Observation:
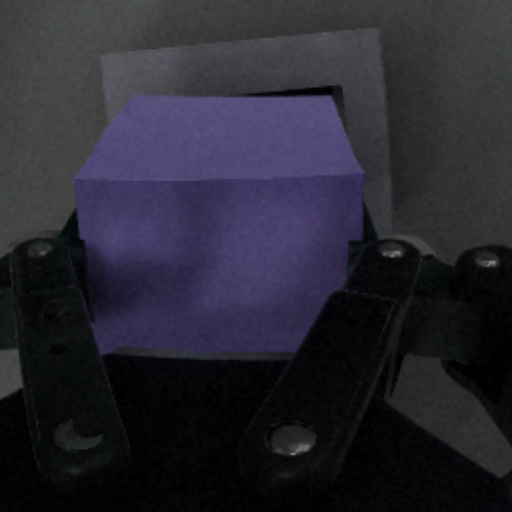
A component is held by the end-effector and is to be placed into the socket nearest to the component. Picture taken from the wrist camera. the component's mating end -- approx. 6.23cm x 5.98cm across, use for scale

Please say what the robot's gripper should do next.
Swing the component's back end 9° up in the image, pivoting on its leading end. Roll it 5° counterclockwise, as seen from its back end. Shift the component 8 mm right and 3 mm down in the image. Then guide it straight in.

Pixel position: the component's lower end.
(234, 186)

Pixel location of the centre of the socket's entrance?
(259, 181)

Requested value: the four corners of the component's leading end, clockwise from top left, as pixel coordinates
(131, 94), (335, 95), (328, 267), (142, 264)

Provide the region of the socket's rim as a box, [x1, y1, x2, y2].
[157, 84, 358, 272]

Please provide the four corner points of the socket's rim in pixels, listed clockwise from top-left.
(157, 101), (346, 84), (358, 256), (177, 272)

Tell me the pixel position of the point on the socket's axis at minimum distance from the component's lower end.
(259, 194)
